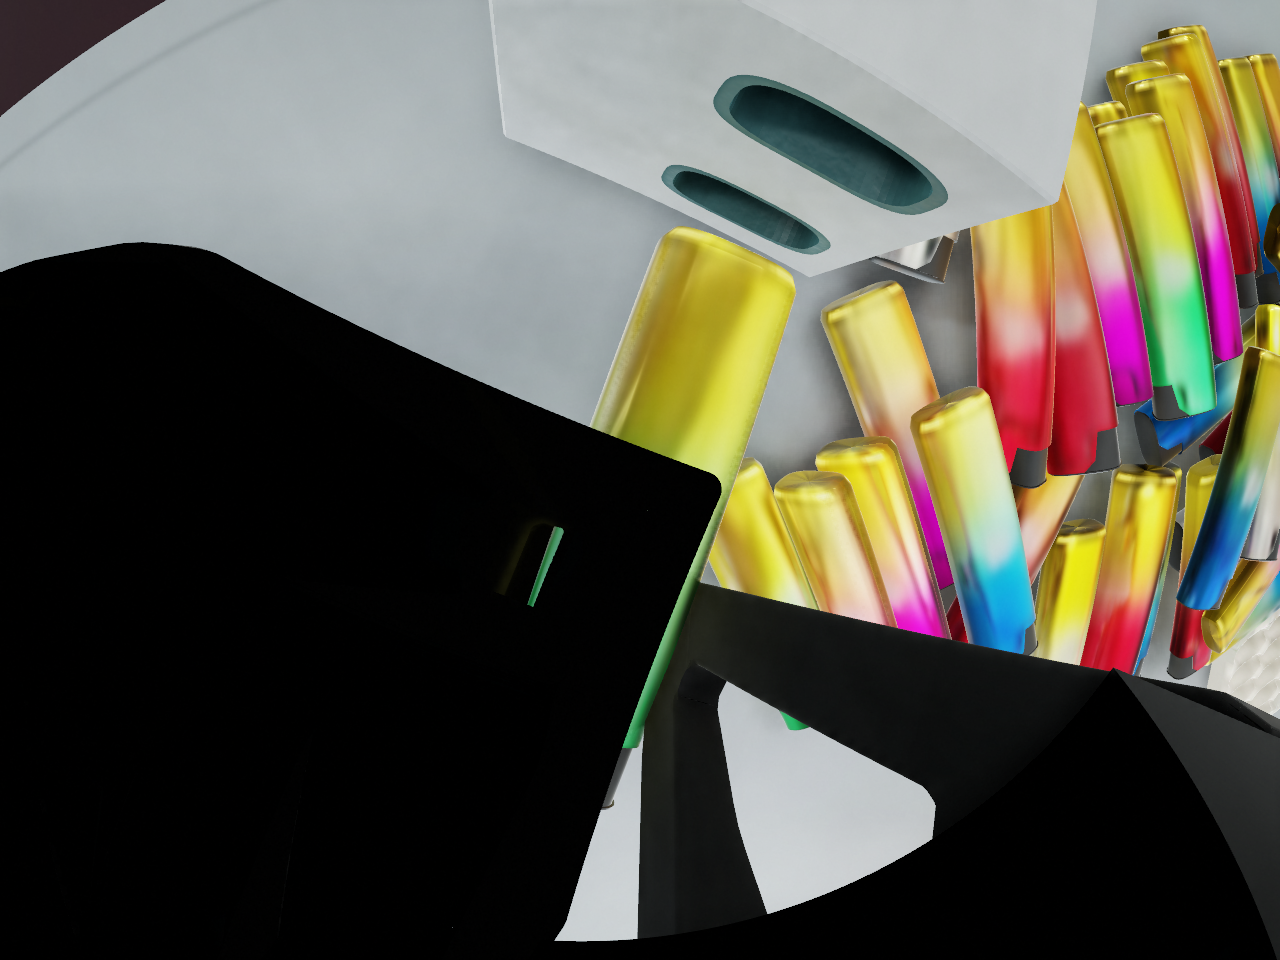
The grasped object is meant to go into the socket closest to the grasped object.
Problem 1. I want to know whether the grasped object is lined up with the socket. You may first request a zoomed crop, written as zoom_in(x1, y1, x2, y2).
zoom_in(470, 40, 1020, 590)
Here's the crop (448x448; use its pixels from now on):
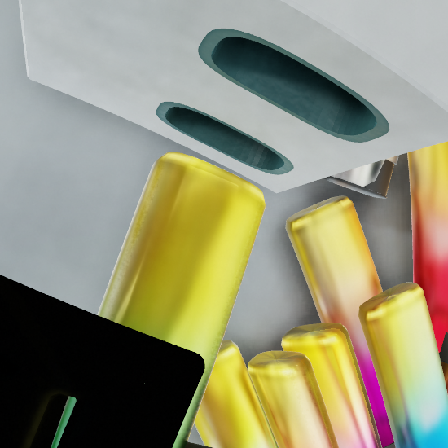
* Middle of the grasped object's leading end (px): (213, 174)
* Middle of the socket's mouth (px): (224, 139)
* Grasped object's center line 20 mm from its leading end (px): (177, 277)
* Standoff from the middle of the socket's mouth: 9 mm
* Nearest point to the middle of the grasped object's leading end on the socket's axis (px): (206, 180)
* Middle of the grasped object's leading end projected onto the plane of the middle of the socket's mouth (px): (232, 130)
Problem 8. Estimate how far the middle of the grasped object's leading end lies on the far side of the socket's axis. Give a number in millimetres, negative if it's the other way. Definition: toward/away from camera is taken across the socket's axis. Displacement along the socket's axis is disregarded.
-6
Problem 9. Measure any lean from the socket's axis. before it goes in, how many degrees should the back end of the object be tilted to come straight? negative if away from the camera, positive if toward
-7°
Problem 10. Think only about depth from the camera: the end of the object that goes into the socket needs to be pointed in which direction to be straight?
Toward the camera
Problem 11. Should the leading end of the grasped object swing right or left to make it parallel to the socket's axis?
Right
